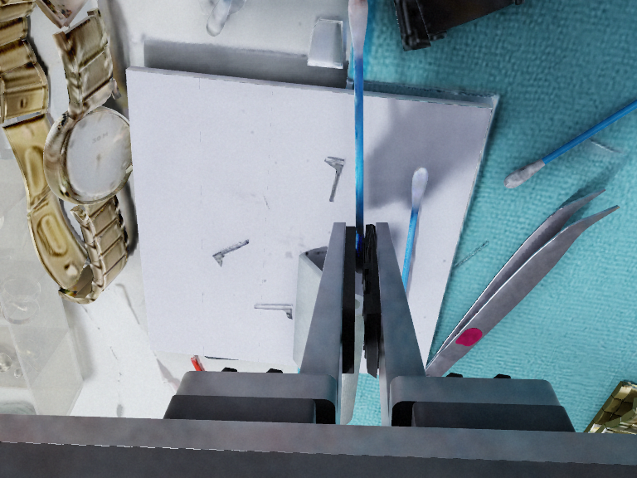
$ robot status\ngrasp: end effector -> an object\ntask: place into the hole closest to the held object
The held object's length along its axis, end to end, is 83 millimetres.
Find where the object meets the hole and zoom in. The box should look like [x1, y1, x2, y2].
[310, 180, 460, 330]
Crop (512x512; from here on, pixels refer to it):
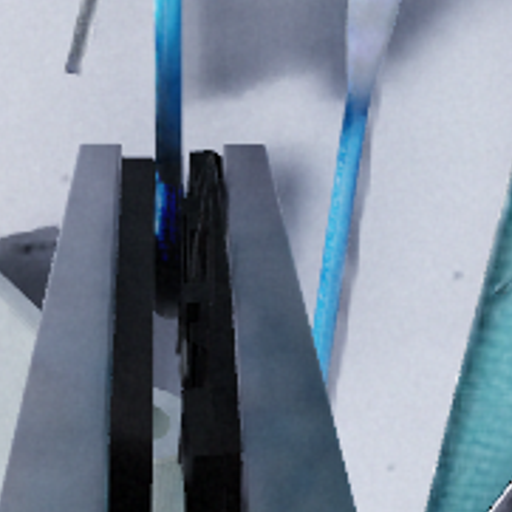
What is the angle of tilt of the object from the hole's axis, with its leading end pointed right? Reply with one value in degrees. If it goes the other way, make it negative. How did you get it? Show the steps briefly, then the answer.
Leading end at (170, 315)
30 mm back along its center line: (170, 19)
If it were straight, that would be at (208, 27)
The difference has a component of 39.2 px left
At about 11.65 px/mm, that's 39.2 / 11.65 = 3.4 mm
Its tail end leans asin(3.4 / 30) = 7° that way, so its leading end points right
Answer: 7
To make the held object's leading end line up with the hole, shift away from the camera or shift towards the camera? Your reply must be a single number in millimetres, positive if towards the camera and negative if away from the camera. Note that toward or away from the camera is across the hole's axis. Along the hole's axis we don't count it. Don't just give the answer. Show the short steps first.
Leading end at (170, 315), hole at (138, 420)
Gap along the axis ≈ 11.4 mm
Pushed straight in, it lands at (158, 413)
Its miss has a component of 10.4 px away from the camera
Scale that way ≈ 6.25 px/mm
Offset = 10.4 / 6.25 = 1.7 mm
Answer: 1.7
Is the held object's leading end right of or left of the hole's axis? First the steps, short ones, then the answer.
Leading end at (170, 315), hole at (138, 420)
Gap along the axis ≈ 11.4 mm
Pushed straight in, it lands at (158, 413)
Its miss has a component of 18.7 px right
Scale that way ≈ 10.38 px/mm
Offset = 18.7 / 10.38 = 1.8 mm
Answer: right
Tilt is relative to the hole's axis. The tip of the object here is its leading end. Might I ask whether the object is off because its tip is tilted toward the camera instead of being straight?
Yes
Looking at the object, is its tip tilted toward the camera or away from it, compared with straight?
toward
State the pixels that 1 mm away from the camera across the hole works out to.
6.3
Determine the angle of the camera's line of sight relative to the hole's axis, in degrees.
53°
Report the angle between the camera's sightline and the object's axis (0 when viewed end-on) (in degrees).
59°
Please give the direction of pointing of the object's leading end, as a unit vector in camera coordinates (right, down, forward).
[0.04, 0.88, 0.47]
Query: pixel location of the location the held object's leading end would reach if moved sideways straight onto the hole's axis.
(150, 323)
